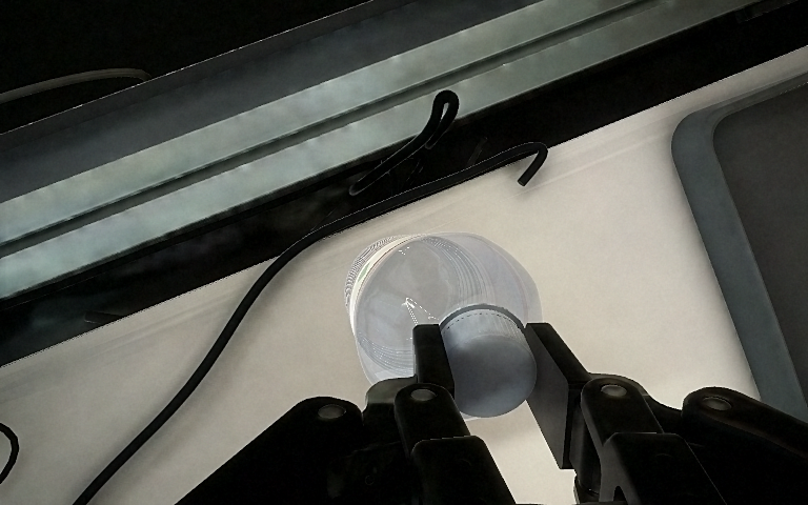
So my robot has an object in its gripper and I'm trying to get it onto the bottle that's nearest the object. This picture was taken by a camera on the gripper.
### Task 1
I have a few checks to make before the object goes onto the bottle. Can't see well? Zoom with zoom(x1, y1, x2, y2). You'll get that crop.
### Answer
zoom(390, 260, 570, 440)
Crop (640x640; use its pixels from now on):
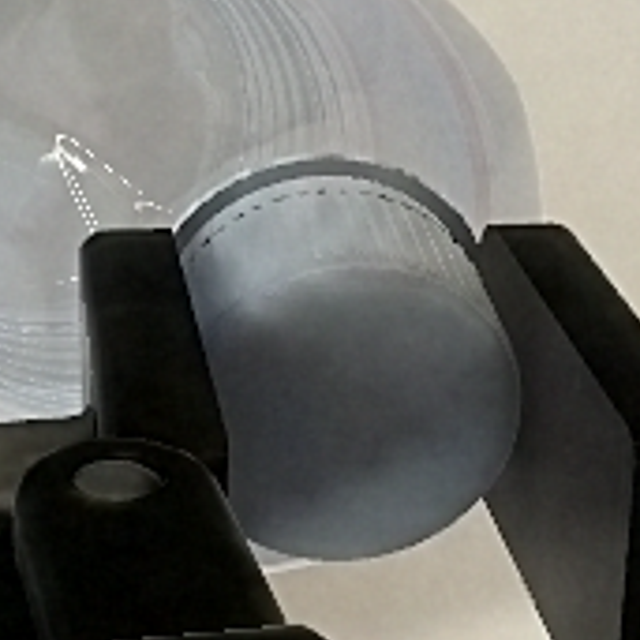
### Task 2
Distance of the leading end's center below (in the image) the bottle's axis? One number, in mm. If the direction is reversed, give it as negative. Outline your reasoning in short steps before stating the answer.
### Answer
Leading end at (314, 307), bottle at (295, 296)
Gap along the axis ≈ 5.7 mm
Pushed straight on, it lands at (296, 295)
Its miss has a component of 1.6 px toward the top of the picture
Scale that way ≈ 12.21 px/mm
Offset = 1.6 / 12.21 = 0.1 mm
Answer: -0.1
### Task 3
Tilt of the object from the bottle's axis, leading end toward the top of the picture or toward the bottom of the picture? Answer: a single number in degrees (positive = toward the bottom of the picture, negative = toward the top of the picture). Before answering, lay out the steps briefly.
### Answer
Leading end at (314, 307)
10 mm back along its center line: (335, 374)
If it were straight, that would be at (347, 330)
The difference has a component of 45.0 px toward the bottom of the picture
At about 13.35 px/mm, that's 45.0 / 13.35 = 3.4 mm
Its rear end leans asin(3.4 / 10) = 20° that way, so its leading end points toward the top of the picture
Answer: -20
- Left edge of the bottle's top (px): (151, 299)
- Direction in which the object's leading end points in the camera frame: [-0.04, -0.36, 0.93]
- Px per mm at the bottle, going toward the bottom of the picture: 12.2
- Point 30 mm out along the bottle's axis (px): (400, 370)
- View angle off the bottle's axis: 17°
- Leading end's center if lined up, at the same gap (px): (313, 309)
